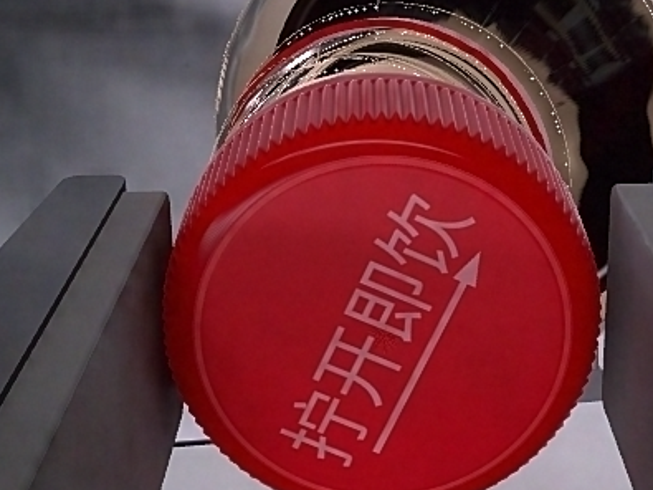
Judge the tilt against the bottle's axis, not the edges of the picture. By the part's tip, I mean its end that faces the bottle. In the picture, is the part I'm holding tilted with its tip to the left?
Yes
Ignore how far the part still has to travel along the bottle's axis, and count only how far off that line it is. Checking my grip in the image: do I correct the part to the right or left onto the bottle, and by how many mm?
Left, 3.2 mm
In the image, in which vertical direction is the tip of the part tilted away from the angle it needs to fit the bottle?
Up
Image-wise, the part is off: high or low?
Low
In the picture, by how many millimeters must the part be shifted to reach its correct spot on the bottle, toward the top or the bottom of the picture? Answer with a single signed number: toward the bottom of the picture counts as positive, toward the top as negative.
-2.9 mm
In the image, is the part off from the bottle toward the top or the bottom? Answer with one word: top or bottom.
bottom
